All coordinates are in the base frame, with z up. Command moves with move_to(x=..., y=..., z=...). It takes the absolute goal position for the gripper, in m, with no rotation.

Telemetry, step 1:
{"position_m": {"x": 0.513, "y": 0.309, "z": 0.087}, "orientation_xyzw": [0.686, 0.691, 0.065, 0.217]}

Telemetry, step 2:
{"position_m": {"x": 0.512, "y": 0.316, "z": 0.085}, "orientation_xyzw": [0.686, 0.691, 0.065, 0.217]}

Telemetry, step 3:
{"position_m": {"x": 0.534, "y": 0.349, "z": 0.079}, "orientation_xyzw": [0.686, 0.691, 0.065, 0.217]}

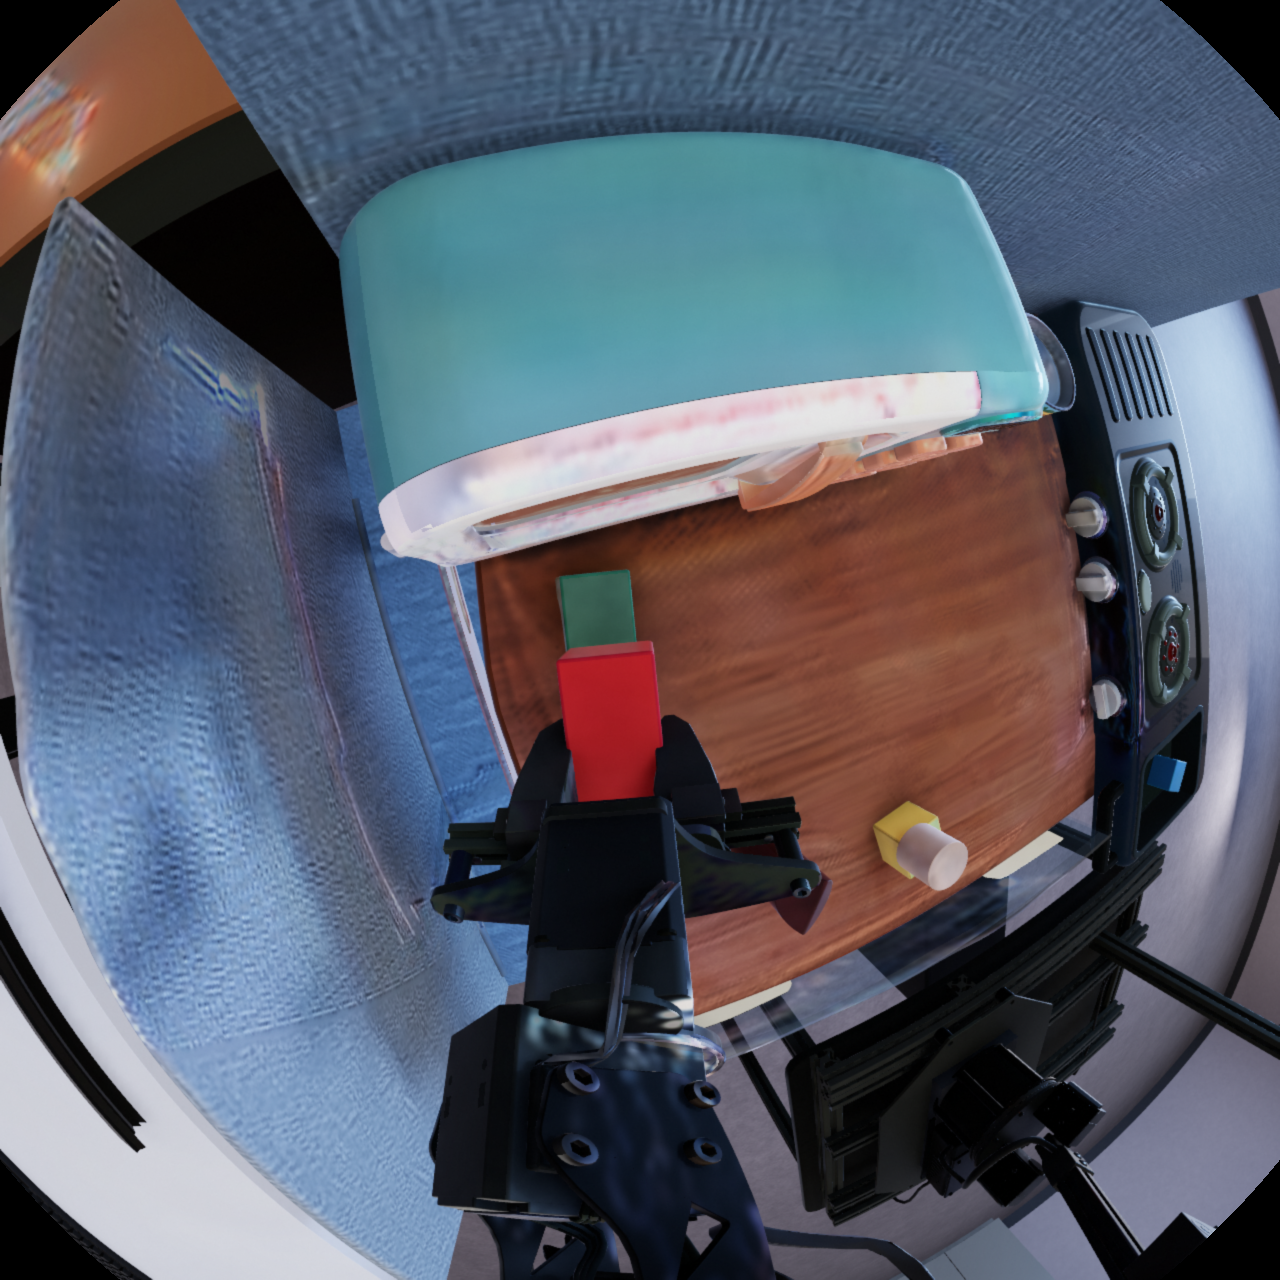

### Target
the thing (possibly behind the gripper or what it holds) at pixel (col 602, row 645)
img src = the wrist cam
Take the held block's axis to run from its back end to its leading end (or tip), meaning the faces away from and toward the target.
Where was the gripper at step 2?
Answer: {"x": 0.512, "y": 0.316, "z": 0.085}
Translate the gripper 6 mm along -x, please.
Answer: move_to(x=0.528, y=0.349, z=0.079)
